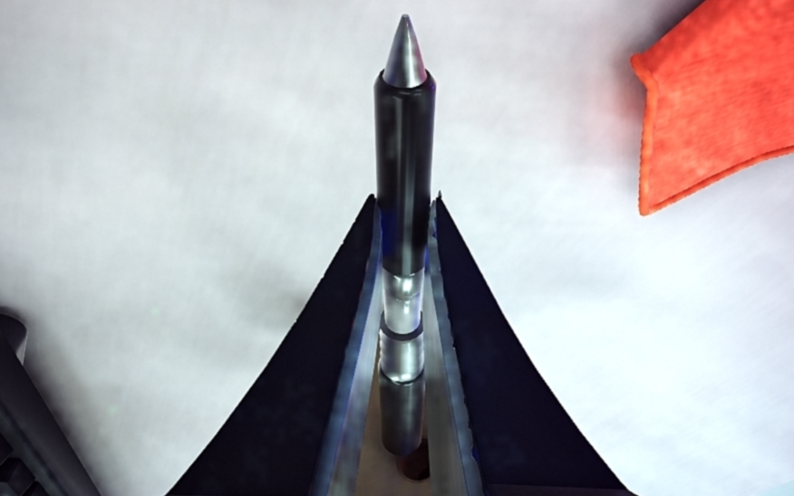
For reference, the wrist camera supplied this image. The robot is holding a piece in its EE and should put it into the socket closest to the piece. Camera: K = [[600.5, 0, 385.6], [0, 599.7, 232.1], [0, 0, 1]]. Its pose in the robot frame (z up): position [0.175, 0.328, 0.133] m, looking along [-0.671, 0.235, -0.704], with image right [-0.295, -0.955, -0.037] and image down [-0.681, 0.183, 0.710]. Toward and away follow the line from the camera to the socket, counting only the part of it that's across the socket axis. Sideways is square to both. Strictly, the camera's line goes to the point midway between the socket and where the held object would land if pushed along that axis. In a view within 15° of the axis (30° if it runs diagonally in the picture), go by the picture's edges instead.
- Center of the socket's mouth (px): (419, 458)

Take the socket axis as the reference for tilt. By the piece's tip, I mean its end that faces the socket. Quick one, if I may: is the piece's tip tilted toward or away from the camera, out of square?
Away

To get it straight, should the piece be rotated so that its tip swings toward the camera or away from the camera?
Toward the camera
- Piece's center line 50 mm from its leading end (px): (402, 339)

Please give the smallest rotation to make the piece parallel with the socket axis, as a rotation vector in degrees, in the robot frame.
[0, 0, 16]

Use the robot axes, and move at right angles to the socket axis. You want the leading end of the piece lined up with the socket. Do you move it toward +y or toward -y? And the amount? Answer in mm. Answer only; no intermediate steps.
-y, 5 mm
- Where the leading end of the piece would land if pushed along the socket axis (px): (402, 440)
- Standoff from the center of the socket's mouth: 2 mm

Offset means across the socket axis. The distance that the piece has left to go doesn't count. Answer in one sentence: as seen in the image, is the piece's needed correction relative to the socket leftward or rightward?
Its needed correction is rightward.

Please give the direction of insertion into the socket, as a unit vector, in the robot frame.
[-1.00, 0.00, 0.00]

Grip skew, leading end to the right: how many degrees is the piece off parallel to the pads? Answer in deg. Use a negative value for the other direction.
0

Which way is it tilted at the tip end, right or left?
left

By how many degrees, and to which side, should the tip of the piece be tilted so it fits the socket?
14° to the right
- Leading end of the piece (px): (401, 438)
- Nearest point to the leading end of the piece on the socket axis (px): (417, 456)

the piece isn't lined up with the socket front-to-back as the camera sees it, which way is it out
back, away from the camera

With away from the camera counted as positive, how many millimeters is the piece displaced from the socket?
8 mm
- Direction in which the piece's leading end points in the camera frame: [0.01, 0.71, 0.71]
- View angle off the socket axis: 28°
